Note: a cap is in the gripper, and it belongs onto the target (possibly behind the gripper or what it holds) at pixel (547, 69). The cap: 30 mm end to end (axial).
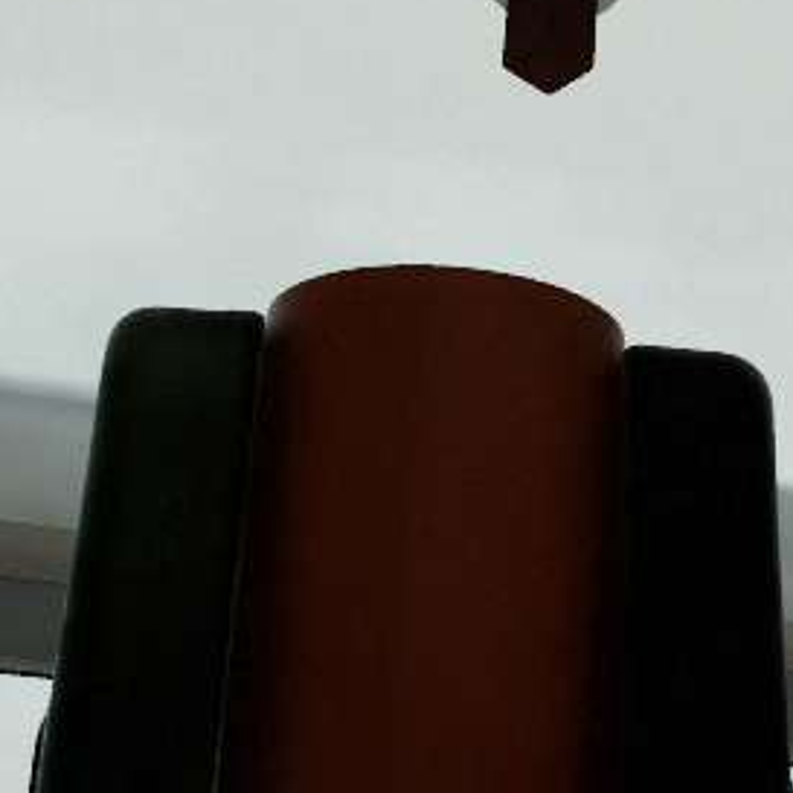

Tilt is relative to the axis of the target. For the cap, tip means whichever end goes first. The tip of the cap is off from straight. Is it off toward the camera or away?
toward
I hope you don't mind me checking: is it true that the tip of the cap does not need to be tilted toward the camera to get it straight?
Yes
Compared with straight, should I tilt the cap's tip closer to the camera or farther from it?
Farther from the camera.
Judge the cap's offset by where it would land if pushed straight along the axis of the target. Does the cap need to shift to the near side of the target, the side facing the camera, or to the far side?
near
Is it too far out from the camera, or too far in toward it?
Too far out from the camera, 7 mm.
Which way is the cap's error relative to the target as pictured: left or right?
Left
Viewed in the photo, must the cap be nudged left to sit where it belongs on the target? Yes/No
No
